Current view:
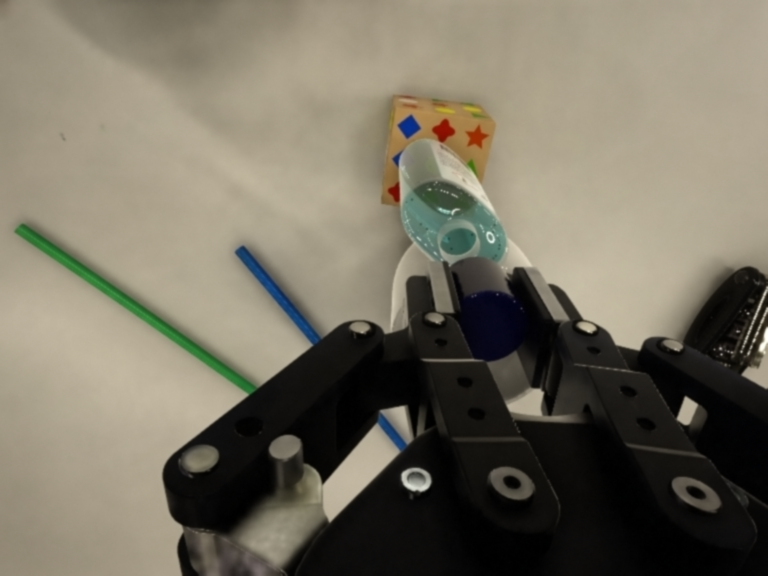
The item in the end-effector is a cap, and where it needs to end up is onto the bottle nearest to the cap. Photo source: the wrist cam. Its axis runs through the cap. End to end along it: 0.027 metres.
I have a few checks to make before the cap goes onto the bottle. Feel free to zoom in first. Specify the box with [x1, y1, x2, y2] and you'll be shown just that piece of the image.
[400, 200, 560, 360]
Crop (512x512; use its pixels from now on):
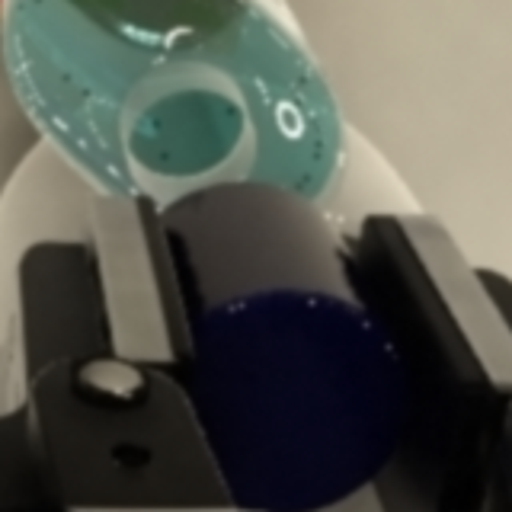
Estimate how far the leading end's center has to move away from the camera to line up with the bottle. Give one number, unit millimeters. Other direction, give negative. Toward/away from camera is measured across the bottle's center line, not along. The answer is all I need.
-6
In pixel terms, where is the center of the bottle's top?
(184, 120)
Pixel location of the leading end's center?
(234, 283)
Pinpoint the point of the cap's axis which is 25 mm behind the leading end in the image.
(276, 404)
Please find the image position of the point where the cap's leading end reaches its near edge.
(203, 185)
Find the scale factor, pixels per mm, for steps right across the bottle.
8.3
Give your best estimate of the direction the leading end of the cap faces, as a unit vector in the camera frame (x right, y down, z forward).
[0.00, -0.45, 0.89]
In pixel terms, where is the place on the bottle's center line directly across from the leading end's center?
(219, 234)
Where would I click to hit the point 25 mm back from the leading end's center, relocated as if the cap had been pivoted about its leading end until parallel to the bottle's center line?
(273, 406)
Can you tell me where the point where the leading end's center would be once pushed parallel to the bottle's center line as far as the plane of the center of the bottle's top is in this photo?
(197, 164)
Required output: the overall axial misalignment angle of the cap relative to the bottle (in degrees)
1°
